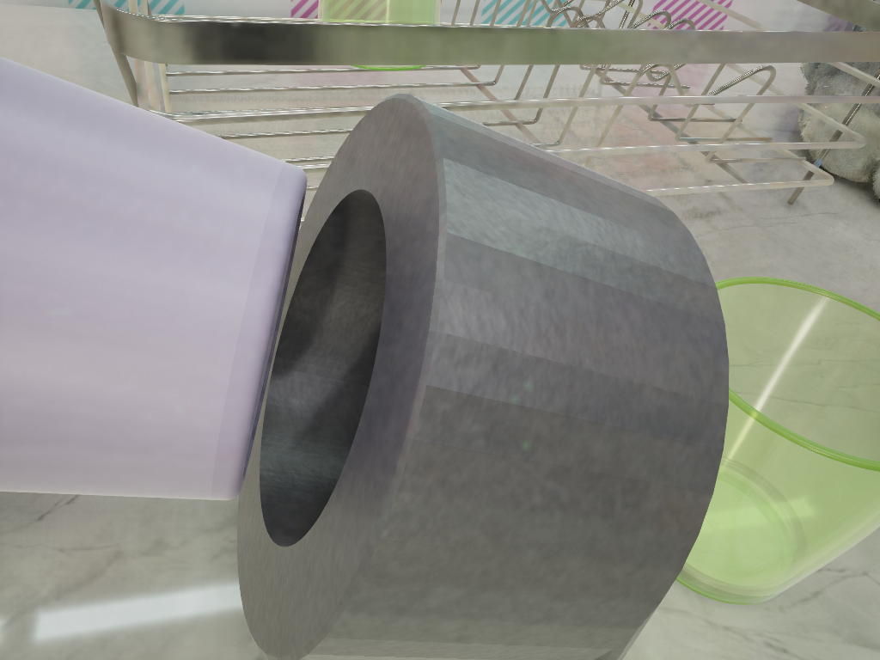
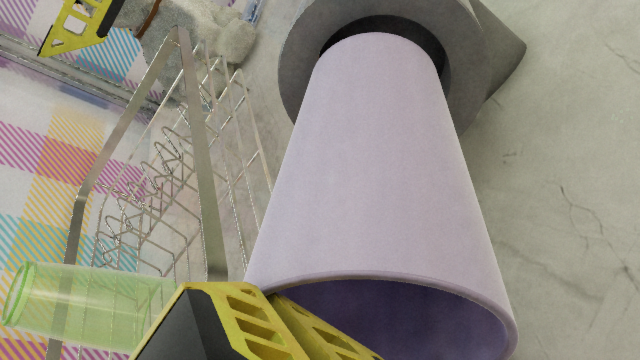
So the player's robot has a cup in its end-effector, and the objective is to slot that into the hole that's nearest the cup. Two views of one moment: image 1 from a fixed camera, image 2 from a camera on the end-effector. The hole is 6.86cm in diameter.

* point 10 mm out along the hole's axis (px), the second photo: [380, 92]
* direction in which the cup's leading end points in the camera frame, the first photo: [0.96, 0.20, 0.21]
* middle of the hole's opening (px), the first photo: [312, 361]
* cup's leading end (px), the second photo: [373, 86]
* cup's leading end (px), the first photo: [275, 333]
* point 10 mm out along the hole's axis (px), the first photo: [261, 350]
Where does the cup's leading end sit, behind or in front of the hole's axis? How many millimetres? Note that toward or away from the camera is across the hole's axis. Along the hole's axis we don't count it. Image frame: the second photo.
in front, 2.7 mm
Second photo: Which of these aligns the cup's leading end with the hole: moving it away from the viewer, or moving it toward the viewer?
away
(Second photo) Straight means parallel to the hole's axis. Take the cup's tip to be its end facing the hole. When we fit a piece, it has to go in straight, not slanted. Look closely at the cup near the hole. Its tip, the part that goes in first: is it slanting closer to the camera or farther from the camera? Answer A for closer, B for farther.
A
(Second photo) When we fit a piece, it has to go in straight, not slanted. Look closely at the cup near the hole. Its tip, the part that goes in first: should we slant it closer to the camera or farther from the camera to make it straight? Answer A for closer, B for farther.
B
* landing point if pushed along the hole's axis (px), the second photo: [373, 78]
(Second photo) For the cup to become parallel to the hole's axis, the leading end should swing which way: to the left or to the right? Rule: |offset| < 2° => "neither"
neither
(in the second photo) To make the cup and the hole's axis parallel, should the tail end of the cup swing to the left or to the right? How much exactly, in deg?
left, 1°
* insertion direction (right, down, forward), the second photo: [0.11, -0.59, 0.80]
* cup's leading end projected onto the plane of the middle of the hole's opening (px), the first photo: [320, 344]
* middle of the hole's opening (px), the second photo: [380, 83]
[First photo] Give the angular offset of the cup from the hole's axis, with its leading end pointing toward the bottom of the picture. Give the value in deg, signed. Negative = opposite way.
-1
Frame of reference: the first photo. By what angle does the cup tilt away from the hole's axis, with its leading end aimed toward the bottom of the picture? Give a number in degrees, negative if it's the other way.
-1
